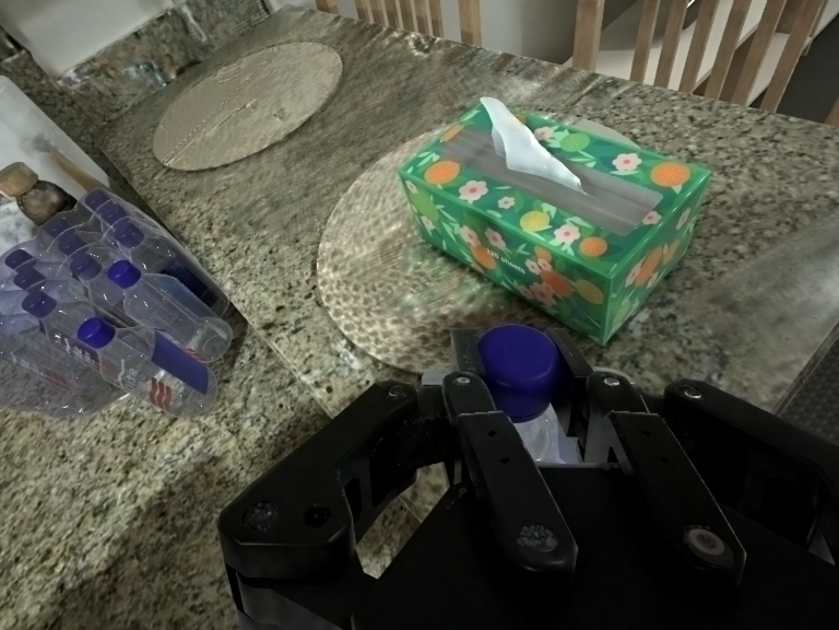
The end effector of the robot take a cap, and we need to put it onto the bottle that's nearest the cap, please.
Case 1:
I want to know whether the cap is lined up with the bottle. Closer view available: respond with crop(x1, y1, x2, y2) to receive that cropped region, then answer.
crop(430, 330, 590, 490)
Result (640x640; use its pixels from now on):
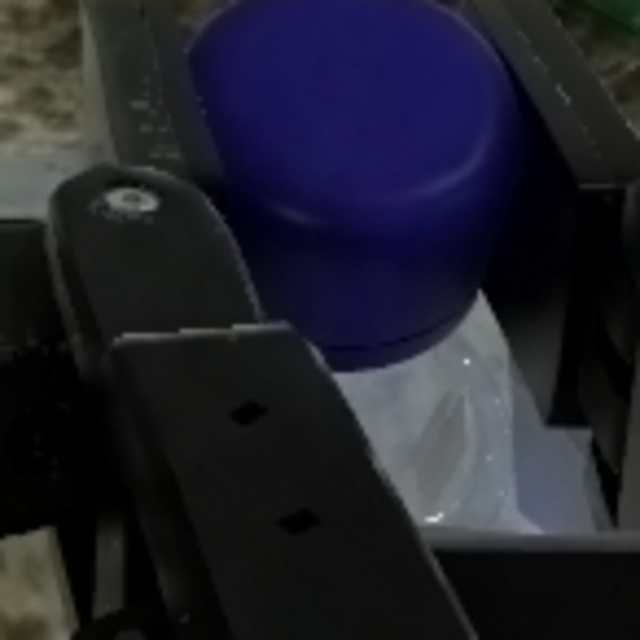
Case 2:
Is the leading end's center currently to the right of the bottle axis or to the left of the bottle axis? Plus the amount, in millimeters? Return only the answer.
right, 1.9 mm
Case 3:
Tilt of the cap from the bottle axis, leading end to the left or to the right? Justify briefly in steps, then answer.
Leading end at [319, 231]
20 mm back along its center line: [350, 90]
If it were straight, that would be at [293, 127]
The difference has a component of 65.0 px to the right
At about 12.39 px/mm, that's 65.0 / 12.39 = 5.2 mm
Its rear end leans asin(5.2 / 20) = 15° that way, so its leading end points to the left
Answer: left
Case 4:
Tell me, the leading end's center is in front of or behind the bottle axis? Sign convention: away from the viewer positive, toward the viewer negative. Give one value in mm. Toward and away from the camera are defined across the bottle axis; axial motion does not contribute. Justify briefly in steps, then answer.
Leading end at [319, 231], bottle at [336, 376]
Gap along the axis ≈ 22.7 mm
Pushed straight on, it lands at [343, 327]
Its miss has a component of 46.5 px away from the viewer
Scale that way ≈ 9.68 px/mm
Offset = 46.5 / 9.68 = 4.8 mm
Answer: 4.8
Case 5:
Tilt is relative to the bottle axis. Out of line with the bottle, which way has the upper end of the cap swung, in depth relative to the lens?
Away from the lens
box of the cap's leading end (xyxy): [157, 105, 484, 374]
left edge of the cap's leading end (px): [159, 243]
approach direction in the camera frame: [0.26, 0.55, 0.79]
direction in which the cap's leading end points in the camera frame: [0.02, 0.70, 0.72]
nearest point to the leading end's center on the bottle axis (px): [311, 284]
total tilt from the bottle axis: 17°
